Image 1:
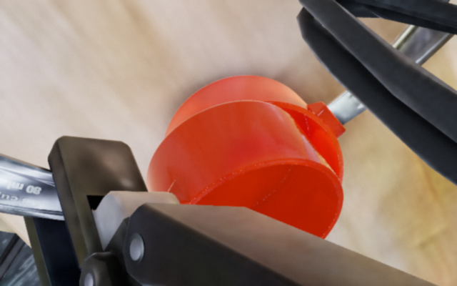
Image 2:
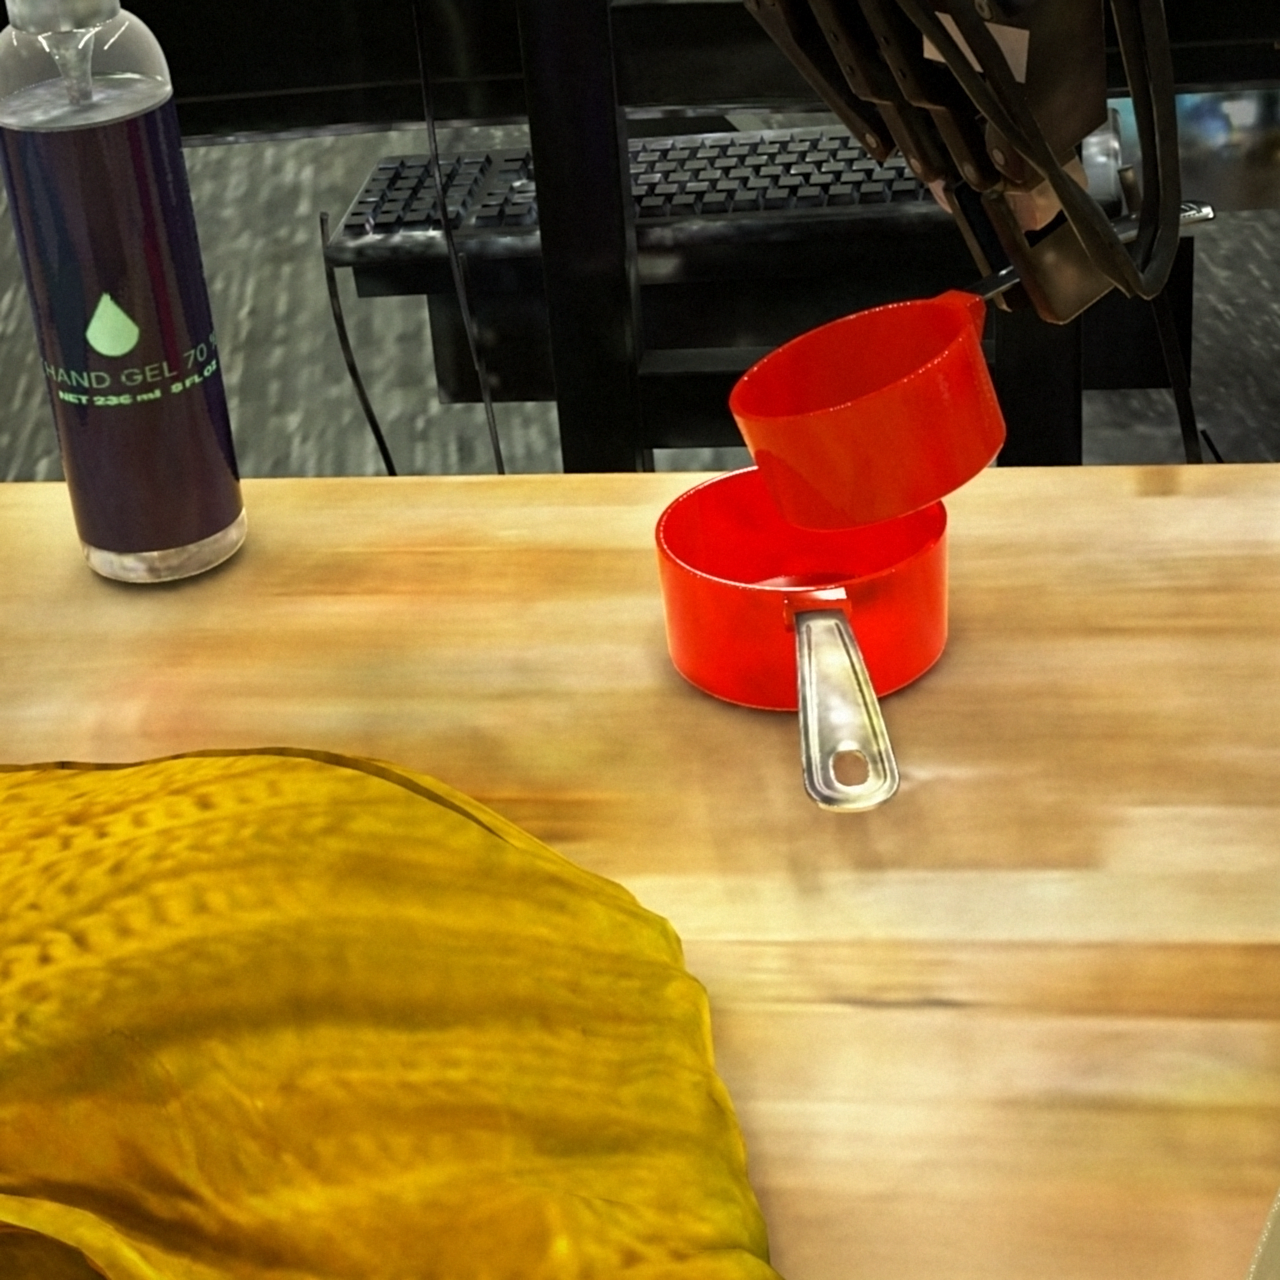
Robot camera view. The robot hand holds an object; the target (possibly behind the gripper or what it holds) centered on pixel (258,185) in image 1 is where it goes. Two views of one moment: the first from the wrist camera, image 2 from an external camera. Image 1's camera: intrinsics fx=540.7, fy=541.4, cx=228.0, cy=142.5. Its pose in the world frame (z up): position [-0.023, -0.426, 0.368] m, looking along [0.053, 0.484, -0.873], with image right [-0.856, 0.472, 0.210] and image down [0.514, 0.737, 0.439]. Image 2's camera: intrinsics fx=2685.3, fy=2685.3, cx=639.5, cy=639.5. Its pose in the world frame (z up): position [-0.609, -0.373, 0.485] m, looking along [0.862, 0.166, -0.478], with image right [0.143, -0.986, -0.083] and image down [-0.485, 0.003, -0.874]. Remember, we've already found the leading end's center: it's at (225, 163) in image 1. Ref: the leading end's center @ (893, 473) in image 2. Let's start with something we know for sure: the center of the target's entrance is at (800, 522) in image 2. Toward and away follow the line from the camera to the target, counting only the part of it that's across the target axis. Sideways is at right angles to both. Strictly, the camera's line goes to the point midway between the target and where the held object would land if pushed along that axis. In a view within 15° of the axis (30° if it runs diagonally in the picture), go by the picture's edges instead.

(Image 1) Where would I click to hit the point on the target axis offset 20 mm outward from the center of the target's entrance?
(272, 212)
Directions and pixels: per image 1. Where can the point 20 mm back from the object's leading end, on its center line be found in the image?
(243, 203)
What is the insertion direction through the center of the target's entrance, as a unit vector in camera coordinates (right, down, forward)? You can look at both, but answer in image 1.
[-0.21, -0.44, 0.87]
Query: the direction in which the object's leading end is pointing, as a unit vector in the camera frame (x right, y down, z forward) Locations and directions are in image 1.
[-0.32, -0.65, 0.69]
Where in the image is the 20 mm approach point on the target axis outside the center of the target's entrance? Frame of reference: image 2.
(795, 448)
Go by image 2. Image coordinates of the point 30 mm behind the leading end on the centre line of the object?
(851, 366)
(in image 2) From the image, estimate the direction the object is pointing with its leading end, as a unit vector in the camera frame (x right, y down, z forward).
[0.37, 0.84, 0.39]
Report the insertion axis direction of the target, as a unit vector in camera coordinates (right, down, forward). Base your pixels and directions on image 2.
[0.08, 0.87, 0.48]
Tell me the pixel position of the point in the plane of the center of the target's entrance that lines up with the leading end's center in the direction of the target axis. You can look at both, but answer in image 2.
(894, 511)
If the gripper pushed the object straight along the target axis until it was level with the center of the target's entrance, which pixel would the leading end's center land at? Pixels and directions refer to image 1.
(219, 150)
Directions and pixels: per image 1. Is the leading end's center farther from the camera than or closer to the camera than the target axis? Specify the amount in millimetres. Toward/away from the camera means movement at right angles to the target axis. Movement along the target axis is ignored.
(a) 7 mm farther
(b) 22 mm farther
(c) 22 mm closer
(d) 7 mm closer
c
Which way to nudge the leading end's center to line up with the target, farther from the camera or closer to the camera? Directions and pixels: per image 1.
farther
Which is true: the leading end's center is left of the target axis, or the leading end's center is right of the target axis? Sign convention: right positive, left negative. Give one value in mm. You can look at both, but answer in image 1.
-8
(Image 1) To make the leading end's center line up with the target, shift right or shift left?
right
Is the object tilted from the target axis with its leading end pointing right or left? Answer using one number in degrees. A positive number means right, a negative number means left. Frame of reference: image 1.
-1
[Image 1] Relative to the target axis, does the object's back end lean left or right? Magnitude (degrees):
right, 1°
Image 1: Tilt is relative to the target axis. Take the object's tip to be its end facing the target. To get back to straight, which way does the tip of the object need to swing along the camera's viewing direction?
Away from the camera
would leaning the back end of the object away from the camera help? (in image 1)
no
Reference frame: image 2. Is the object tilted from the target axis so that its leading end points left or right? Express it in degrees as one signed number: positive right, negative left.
17
